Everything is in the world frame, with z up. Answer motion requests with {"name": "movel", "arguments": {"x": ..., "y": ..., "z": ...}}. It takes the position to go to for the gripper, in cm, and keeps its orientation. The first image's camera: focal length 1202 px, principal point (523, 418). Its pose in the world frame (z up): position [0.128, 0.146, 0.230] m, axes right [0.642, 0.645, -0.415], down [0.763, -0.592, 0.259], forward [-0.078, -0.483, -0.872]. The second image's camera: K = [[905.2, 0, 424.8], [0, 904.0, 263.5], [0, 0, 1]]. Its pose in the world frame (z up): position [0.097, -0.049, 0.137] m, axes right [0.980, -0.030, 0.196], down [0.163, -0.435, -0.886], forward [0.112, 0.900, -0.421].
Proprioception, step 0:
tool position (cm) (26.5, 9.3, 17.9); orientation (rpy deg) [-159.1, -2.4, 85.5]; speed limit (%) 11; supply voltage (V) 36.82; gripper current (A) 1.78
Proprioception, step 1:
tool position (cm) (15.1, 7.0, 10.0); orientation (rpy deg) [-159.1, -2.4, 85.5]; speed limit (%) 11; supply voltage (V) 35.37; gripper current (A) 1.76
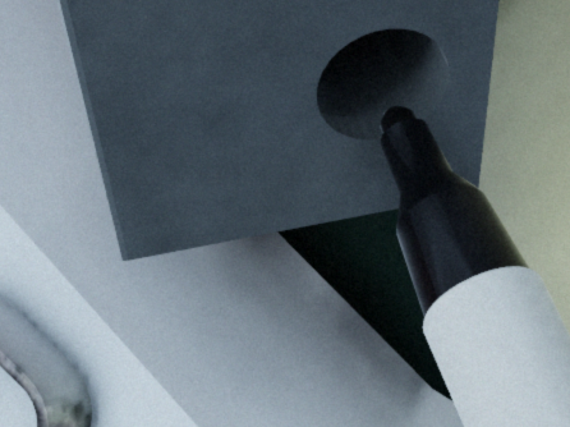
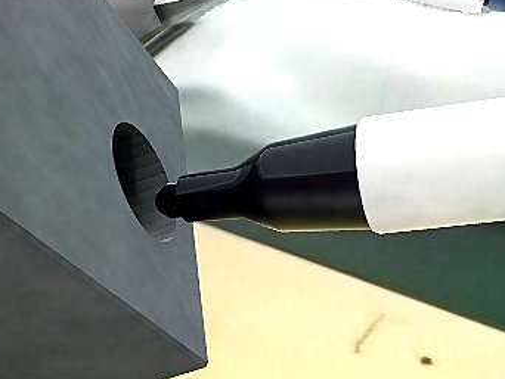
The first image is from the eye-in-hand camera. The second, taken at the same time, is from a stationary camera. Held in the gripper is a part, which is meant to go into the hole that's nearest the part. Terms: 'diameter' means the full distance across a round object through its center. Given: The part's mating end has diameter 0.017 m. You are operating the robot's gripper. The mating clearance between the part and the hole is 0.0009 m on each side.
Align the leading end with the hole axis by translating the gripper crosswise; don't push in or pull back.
{"name": "movel", "arguments": {"x": 15.0, "y": 7.2, "z": 10.3}}

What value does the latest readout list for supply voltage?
35.37 V

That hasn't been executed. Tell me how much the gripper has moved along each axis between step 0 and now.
(-11.4, -2.3, -7.9)

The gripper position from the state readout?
(15.1, 7.0, 10.0)

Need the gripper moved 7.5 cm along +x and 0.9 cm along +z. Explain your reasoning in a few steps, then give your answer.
Now at (15.1, 7.0, 10.0)
Move by (7.5, 0.0, 0.9)
x: 15.1 + 7.5 = 22.6
y: 7.0 + 0.0 = 7.0
z: 10.0 + 0.9 = 10.9
Answer: {"name": "movel", "arguments": {"x": 22.6, "y": 7.0, "z": 10.9}}
